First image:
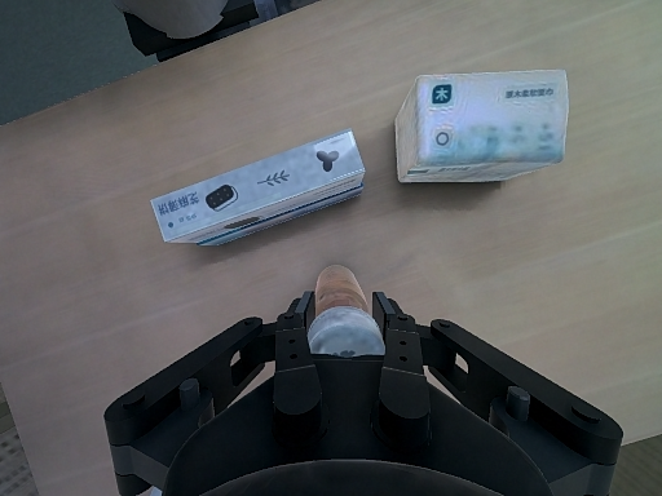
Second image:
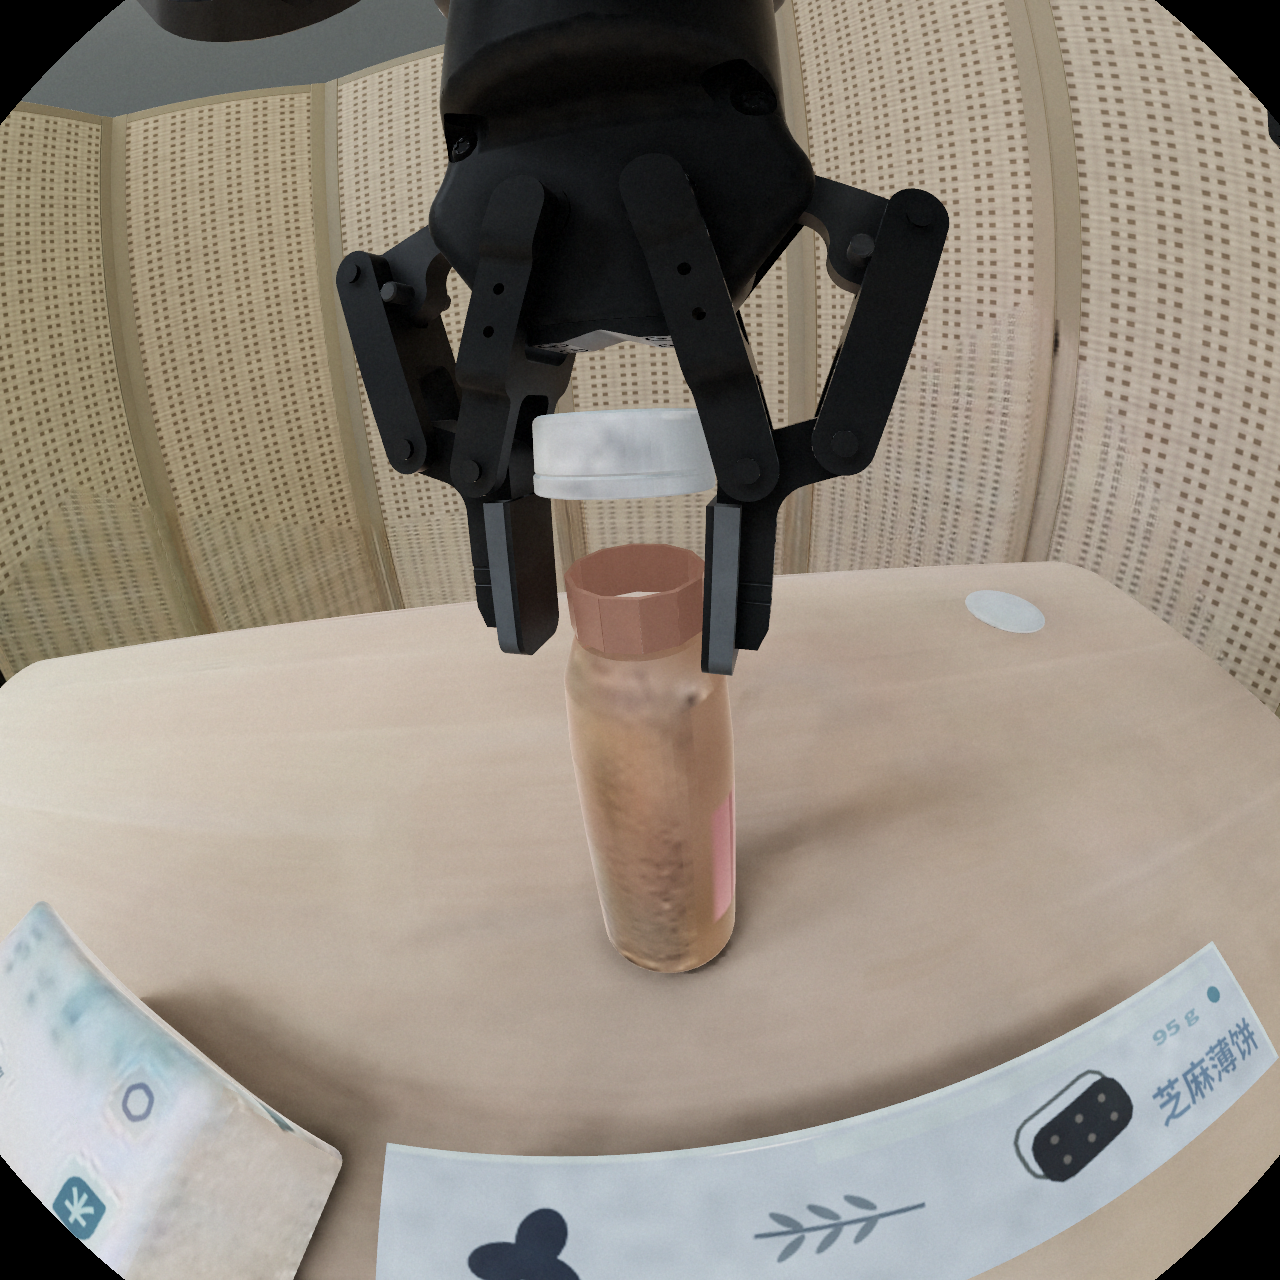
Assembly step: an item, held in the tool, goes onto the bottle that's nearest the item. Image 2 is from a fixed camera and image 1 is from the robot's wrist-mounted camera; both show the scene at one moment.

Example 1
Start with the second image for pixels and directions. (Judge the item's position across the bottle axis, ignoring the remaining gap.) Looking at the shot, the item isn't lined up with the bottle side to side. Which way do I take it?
Right
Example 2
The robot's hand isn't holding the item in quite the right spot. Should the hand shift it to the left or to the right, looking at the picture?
It should shift it to the right.
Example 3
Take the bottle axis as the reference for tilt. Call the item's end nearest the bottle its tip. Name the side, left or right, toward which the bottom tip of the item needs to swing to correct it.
right
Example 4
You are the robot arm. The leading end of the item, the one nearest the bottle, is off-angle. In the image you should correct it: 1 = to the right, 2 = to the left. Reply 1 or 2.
1
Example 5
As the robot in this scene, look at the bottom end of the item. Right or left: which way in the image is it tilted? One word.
left
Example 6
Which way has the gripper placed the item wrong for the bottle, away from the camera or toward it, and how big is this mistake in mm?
Toward the camera, 3.0 mm.
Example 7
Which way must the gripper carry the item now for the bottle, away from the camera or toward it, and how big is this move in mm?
Away from the camera, 3.0 mm.
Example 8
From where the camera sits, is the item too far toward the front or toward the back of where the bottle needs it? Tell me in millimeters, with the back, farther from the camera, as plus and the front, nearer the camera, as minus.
-3.0 mm
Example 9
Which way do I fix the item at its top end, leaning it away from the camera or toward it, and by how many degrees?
Toward the camera, 8.3°
